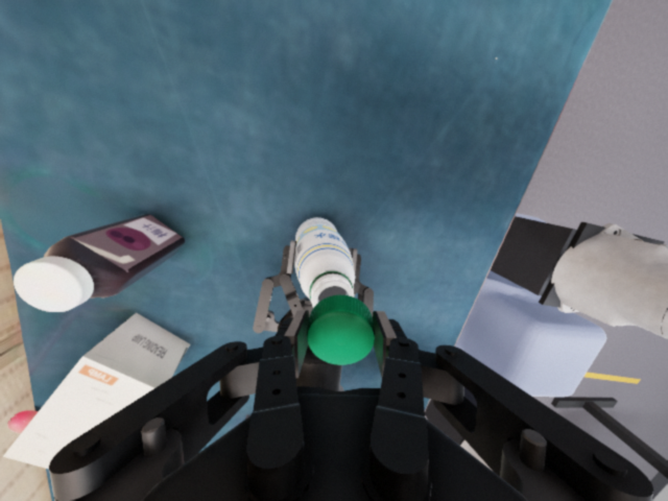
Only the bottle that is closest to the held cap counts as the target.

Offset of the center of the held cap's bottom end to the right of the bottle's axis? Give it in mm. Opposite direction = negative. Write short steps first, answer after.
Leading end at (340, 322), bottle at (333, 300)
Gap along the axis ≈ 33.7 mm
Pushed straight on, it lands at (333, 296)
Its miss has a component of 1.2 px right
Scale that way ≈ 1.25 px/mm
Offset = 1.2 / 1.25 = 1.0 mm
Answer: 1.0
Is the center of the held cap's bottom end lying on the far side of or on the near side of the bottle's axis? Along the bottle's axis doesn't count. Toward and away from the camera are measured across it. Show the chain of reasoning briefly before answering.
Leading end at (340, 322), bottle at (333, 300)
Gap along the axis ≈ 33.7 mm
Pushed straight on, it lands at (333, 296)
Its miss has a component of 4.2 px to the near side
Scale that way ≈ 1.08 px/mm
Offset = 4.2 / 1.08 = 3.9 mm
Answer: Near side
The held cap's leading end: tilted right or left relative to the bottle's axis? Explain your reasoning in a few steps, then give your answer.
Leading end at (340, 322)
10 mm back along its center line: (340, 332)
If it were straight, that would be at (343, 331)
The difference has a component of 2.8 px left
At about 1.6 px/mm, that's 2.8 / 1.6 = 1.7 mm
Its back end leans asin(1.7 / 10) = 10° that way, so its leading end points right
Answer: Right
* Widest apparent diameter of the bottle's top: 43 px
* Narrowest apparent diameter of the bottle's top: 37 px
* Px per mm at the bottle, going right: 1.2
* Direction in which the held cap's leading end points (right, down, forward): [0.03, -0.35, 0.94]
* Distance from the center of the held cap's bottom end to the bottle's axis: 4.0 mm
